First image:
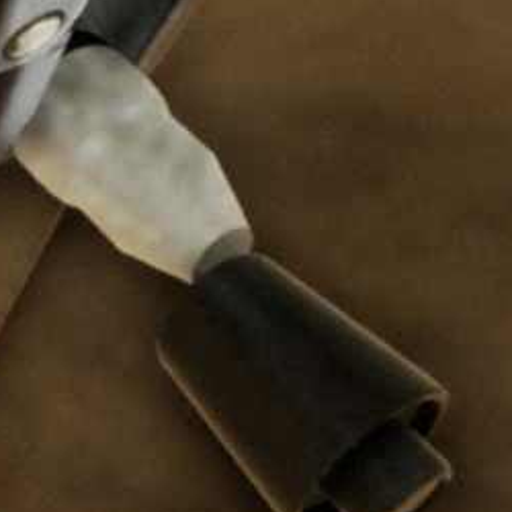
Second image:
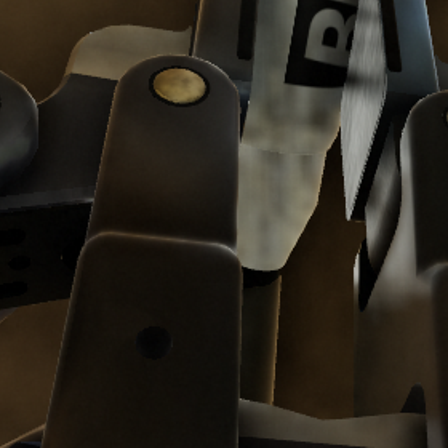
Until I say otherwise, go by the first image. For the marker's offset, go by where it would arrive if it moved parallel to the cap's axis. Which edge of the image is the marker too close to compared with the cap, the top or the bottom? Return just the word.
top
